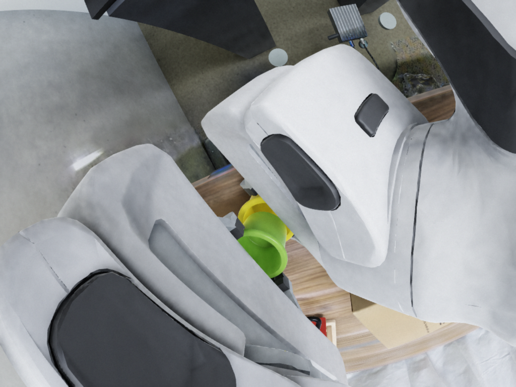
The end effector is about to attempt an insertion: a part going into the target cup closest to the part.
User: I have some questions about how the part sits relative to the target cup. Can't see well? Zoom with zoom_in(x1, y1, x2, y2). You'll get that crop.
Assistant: zoom_in(230, 180, 340, 290)
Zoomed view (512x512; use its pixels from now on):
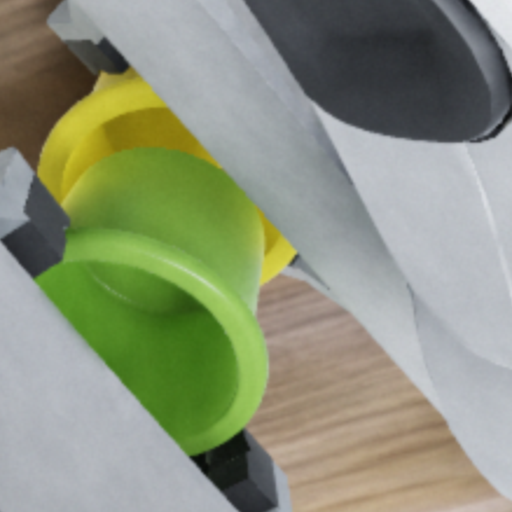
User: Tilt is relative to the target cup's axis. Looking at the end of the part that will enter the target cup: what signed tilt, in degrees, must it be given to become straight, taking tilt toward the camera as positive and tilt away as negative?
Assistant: 1.9°
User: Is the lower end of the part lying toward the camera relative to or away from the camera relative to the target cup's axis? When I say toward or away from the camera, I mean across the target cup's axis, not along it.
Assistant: away
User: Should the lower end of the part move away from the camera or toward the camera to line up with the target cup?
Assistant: toward
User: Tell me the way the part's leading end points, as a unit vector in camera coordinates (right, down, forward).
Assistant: [0.25, -0.44, 0.87]
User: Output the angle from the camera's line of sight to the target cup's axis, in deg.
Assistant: 37.6°
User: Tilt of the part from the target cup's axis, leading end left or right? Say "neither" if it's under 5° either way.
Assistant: right
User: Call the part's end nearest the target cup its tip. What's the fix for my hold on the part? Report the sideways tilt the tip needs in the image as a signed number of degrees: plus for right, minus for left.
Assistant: -6.5°
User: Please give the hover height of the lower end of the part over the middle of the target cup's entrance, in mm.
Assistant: 4.4 mm
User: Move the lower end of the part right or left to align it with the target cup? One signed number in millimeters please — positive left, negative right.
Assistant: -0.7
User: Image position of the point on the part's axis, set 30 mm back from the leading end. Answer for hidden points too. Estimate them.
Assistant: [125, 333]
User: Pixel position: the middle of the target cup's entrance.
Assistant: [173, 204]
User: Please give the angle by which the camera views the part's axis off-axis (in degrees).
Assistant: 37.9°
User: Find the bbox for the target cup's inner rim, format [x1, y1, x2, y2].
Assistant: [61, 107, 287, 289]
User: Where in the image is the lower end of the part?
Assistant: [164, 233]
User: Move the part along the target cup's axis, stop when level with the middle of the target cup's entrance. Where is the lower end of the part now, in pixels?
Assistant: [166, 219]
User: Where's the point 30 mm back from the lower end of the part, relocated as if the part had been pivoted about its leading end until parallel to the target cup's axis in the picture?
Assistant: [143, 341]
